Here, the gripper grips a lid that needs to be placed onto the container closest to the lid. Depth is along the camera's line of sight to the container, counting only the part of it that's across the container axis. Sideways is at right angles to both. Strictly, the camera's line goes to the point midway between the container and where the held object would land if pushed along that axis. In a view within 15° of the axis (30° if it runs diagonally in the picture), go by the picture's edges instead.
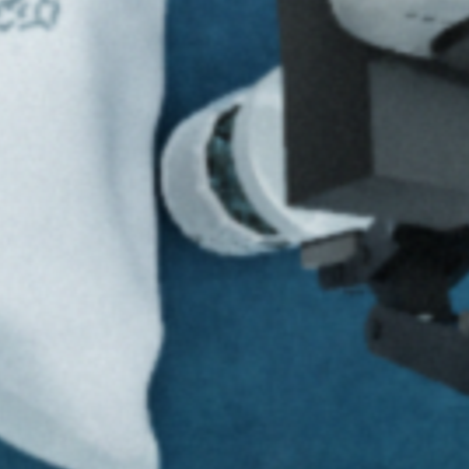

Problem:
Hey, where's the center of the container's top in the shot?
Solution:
(271, 166)
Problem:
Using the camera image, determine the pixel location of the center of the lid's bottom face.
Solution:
(319, 155)
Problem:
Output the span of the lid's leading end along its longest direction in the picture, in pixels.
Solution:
191
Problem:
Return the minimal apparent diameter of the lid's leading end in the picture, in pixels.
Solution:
160
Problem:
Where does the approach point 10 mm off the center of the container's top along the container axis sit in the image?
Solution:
(284, 161)
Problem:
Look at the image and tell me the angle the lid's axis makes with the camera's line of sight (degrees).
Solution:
27.0
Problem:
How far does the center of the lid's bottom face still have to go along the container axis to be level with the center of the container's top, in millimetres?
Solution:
Can't tell exactly from this far: probably 20 to 55 mm. A closer look would help.
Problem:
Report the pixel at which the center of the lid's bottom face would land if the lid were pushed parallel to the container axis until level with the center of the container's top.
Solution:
(280, 169)
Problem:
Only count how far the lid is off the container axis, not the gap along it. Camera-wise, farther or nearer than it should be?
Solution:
Farther
